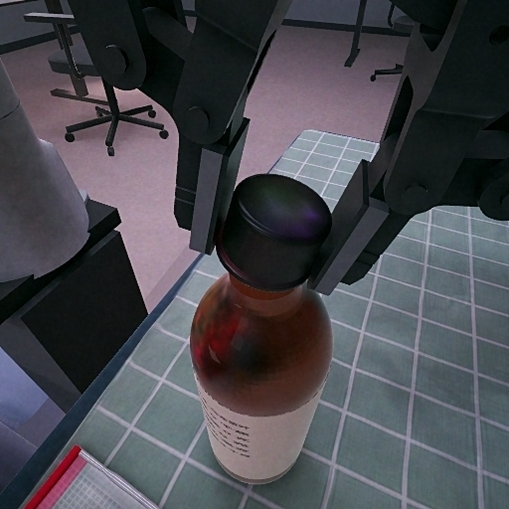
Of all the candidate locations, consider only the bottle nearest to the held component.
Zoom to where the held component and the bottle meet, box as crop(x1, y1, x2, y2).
crop(140, 140, 350, 350)
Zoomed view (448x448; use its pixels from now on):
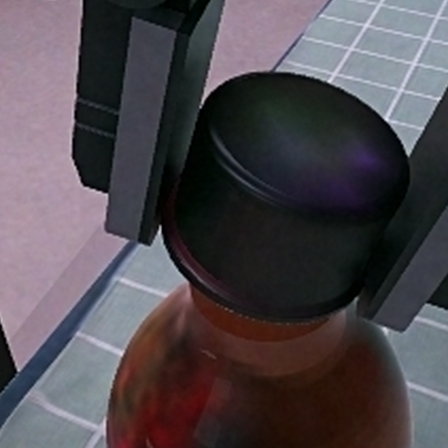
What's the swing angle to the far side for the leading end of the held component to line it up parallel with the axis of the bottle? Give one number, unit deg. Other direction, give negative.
-3
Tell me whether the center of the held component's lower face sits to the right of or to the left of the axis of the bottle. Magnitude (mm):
left, 0.4 mm
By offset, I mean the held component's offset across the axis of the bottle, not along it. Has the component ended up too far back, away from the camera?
No
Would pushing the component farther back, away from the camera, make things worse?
No
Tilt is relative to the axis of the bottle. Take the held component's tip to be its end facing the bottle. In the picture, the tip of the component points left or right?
left
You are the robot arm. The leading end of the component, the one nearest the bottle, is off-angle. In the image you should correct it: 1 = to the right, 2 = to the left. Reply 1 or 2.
1
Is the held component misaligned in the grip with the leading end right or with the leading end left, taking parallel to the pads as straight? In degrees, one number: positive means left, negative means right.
+1
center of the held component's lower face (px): (266, 236)
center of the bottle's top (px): (266, 280)
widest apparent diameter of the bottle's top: 155 px
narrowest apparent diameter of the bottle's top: 114 px
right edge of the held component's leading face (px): (367, 259)
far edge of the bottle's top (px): (269, 227)
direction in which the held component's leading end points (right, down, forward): [-0.26, 0.65, 0.72]
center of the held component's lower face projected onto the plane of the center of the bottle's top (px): (263, 290)
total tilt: 15°
